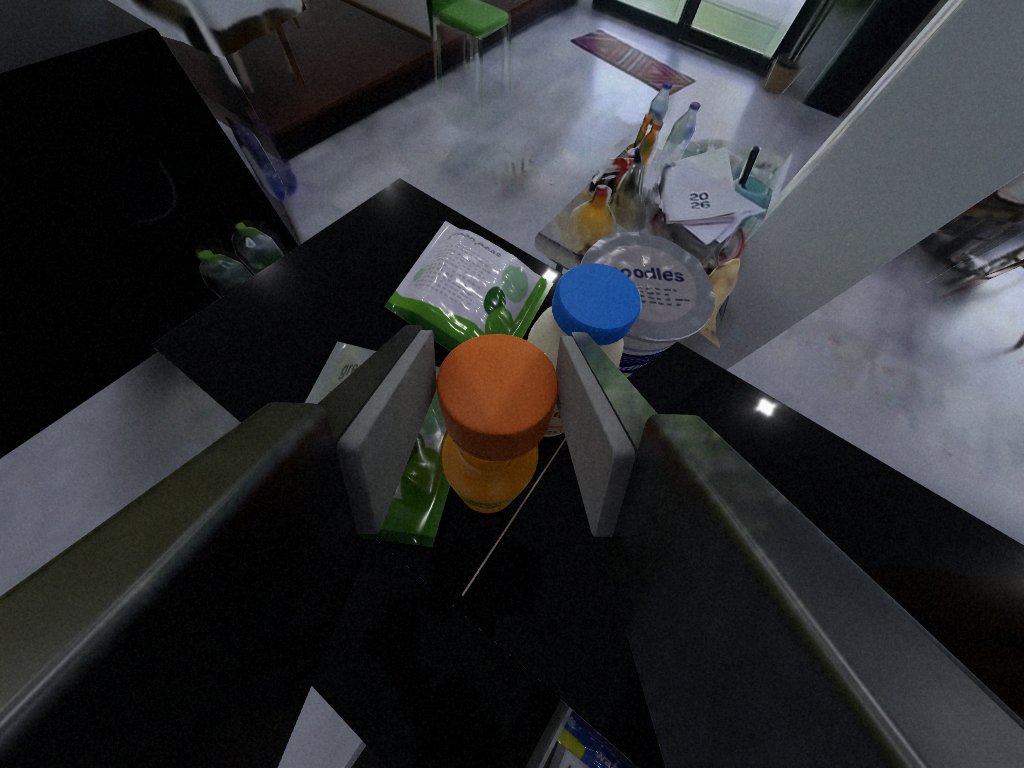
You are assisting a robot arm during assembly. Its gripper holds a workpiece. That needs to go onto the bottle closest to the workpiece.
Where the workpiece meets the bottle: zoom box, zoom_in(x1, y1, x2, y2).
zoom_in(380, 330, 570, 520)
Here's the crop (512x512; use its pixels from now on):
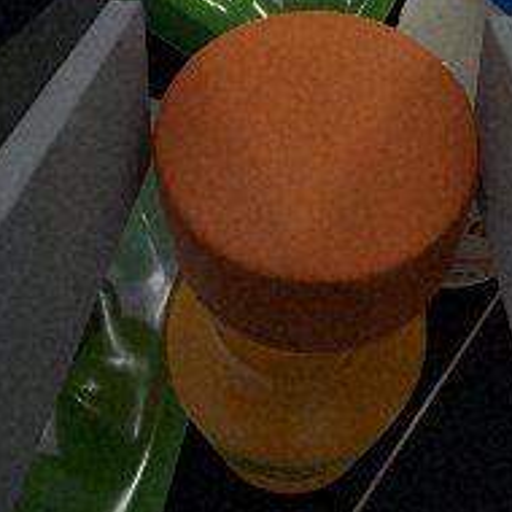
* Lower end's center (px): (315, 215)
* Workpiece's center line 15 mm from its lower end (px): (318, 145)
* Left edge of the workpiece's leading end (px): (171, 207)
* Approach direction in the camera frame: [-0.07, 0.41, 0.91]
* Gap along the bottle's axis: 26.7 mm
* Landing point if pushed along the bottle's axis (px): (309, 279)
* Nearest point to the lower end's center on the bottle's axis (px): (302, 198)
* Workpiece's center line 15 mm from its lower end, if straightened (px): (320, 163)

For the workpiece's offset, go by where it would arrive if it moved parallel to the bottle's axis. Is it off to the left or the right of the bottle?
right

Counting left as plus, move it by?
1.6 mm

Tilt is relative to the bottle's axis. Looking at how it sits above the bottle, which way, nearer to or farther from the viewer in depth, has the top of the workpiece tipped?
Away from the viewer

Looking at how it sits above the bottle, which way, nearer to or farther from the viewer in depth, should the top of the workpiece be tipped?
Toward the viewer

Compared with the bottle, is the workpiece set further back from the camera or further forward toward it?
Further forward
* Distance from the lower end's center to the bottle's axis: 2.5 mm
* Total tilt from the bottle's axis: 8 degrees
